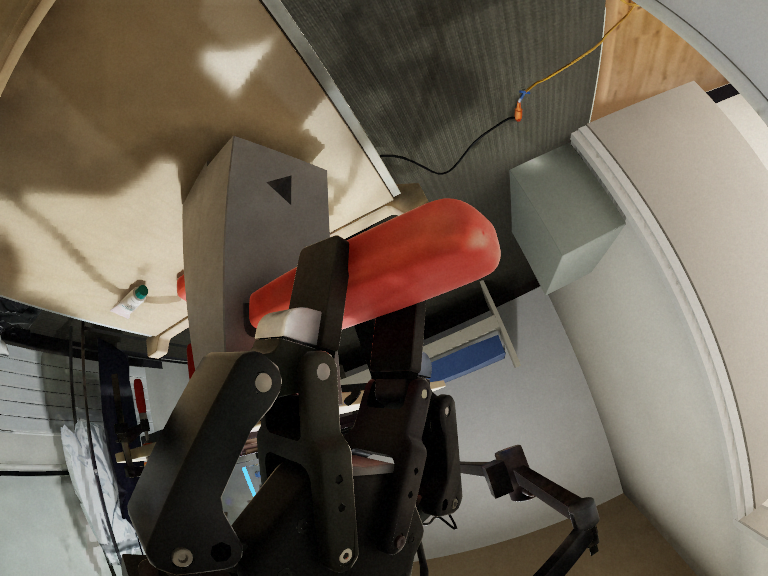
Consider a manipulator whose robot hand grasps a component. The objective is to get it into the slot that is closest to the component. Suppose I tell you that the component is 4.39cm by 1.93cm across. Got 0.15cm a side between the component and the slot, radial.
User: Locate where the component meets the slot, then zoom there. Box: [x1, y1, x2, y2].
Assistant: [120, 70, 500, 450]
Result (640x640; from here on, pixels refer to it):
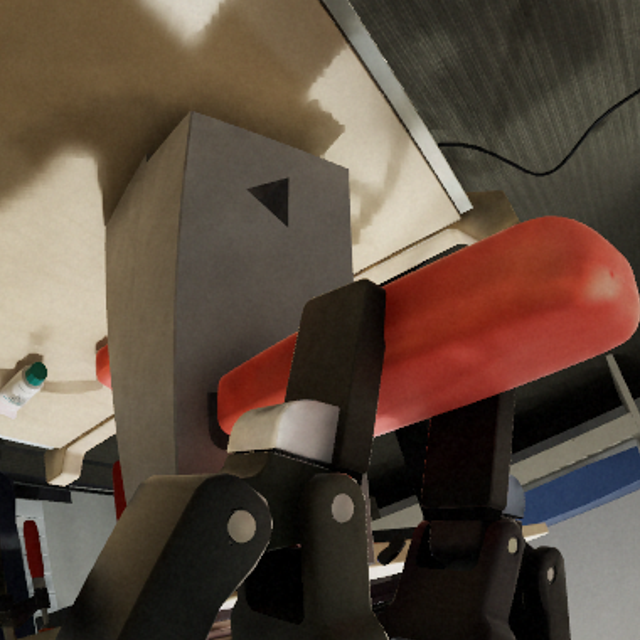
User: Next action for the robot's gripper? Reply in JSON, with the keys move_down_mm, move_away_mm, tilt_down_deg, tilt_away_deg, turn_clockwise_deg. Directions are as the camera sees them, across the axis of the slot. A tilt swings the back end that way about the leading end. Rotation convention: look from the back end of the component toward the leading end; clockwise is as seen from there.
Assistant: {"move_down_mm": -0.2, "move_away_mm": 0.1, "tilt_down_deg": 7, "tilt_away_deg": -2, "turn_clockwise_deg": -8}
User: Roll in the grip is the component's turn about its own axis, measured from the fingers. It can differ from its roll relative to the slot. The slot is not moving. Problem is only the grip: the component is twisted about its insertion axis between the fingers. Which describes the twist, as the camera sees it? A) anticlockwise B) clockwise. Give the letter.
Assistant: A
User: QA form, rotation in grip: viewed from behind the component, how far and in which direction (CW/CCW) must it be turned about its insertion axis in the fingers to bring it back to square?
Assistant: 7° CW
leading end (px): (281, 415)
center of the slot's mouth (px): (278, 415)
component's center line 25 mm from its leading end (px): (334, 391)
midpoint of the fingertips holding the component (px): (418, 331)
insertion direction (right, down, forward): [-0.76, 0.19, 0.62]
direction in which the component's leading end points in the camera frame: [-0.75, 0.30, 0.58]
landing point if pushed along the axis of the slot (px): (278, 416)
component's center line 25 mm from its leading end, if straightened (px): (334, 403)
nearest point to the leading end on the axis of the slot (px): (282, 414)
